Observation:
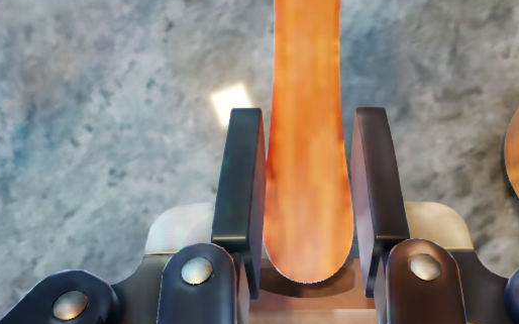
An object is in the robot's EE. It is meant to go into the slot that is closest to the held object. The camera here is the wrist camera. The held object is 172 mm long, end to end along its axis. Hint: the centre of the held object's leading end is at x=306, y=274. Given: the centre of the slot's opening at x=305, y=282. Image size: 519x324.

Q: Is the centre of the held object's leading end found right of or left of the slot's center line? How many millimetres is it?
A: Right, 0.2 mm
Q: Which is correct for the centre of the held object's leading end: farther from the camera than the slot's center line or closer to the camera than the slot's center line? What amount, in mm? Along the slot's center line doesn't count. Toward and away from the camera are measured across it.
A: Closer, 1.9 mm
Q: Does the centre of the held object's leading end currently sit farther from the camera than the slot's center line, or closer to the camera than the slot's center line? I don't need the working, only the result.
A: Closer
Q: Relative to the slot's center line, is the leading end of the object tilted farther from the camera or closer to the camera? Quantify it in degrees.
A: Farther, 8.9°
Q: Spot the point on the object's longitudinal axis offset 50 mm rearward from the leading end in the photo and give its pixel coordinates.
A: x=310, y=124
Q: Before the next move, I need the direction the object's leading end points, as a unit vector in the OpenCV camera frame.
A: [-0.04, 0.81, 0.59]
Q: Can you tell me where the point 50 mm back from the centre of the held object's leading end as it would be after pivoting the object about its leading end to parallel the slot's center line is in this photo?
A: x=310, y=109
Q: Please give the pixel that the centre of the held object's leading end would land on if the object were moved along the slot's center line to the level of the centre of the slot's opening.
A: x=306, y=286
